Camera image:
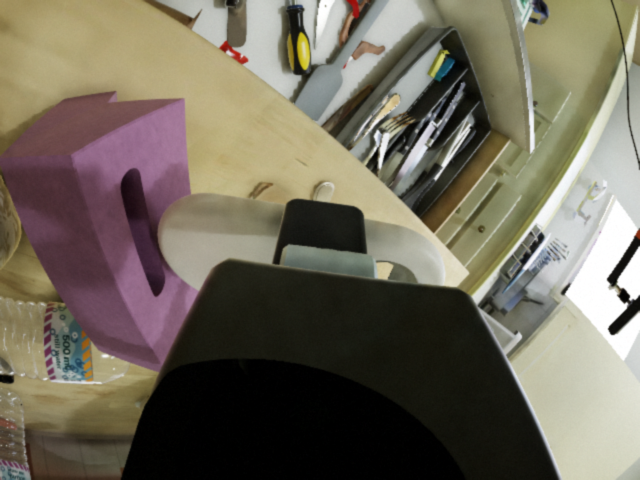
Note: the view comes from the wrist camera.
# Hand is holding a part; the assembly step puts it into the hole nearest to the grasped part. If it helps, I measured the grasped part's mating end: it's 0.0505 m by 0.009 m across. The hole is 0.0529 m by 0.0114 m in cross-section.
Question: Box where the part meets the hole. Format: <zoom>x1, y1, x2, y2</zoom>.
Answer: <zoom>70, 120, 290, 340</zoom>
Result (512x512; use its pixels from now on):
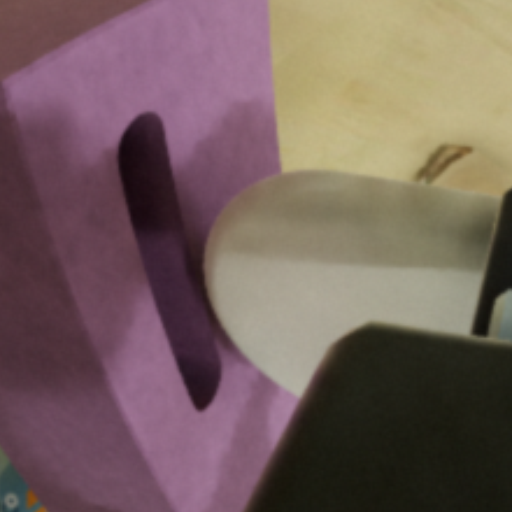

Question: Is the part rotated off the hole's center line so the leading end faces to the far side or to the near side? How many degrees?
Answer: far side, 2 deg

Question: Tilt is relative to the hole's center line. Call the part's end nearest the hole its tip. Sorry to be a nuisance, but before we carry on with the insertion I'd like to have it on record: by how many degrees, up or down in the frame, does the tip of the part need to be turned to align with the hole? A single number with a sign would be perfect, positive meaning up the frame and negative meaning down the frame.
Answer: -3°

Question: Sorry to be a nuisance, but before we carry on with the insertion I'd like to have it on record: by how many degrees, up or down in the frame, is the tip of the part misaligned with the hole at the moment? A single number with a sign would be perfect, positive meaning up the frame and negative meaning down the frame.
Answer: +3°

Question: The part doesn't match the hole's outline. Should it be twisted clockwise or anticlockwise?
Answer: clockwise

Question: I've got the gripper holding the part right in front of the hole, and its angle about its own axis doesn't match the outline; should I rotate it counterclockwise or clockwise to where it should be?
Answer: Rotate it 6° clockwise.

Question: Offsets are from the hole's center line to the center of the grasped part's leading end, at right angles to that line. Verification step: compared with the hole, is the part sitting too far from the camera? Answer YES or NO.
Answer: YES

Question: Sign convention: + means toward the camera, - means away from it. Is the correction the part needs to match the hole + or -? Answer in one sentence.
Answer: The correction is +.
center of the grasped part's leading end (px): [213, 285]
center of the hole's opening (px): [174, 280]
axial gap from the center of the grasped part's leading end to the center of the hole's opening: 1.7 mm
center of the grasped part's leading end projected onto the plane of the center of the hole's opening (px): [204, 284]
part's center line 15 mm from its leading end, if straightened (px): [294, 299]
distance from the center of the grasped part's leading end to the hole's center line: 9.8 mm
